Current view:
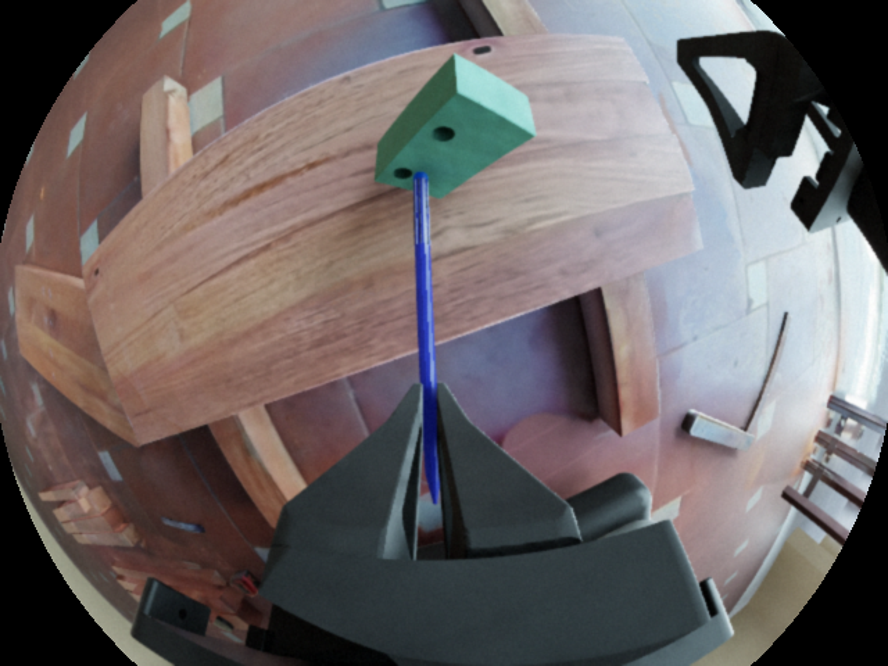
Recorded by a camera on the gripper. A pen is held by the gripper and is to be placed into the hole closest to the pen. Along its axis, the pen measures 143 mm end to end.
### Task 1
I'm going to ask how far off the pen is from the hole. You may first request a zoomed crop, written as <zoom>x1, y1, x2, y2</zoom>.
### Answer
<zoom>370, 110, 510, 250</zoom>
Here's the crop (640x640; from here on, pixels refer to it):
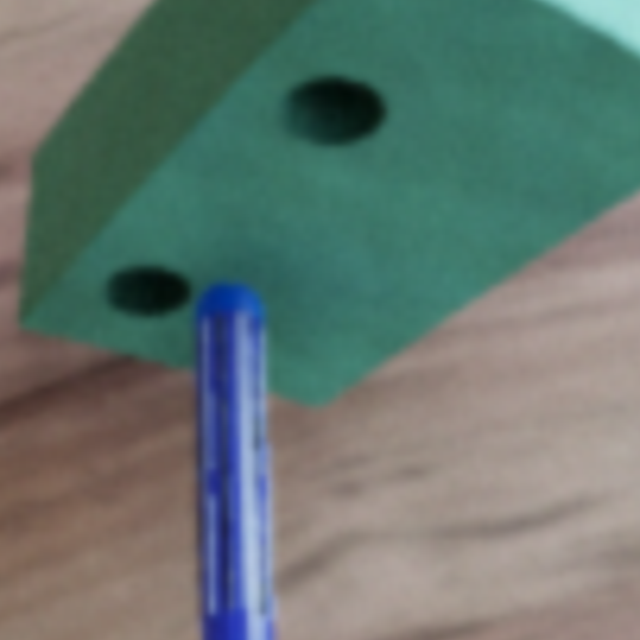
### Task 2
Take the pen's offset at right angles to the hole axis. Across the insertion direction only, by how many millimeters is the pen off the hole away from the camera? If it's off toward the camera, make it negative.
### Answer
-3 mm
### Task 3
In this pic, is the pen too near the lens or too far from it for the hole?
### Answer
Too near
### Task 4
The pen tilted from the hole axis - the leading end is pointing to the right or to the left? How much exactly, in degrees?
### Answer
left, 1°
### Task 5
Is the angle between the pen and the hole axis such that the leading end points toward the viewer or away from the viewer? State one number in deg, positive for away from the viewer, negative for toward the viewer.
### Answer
2
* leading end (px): (227, 296)
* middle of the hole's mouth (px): (146, 292)
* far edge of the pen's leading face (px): (226, 315)
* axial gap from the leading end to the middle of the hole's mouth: 3 mm
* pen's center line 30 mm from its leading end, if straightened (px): (226, 561)
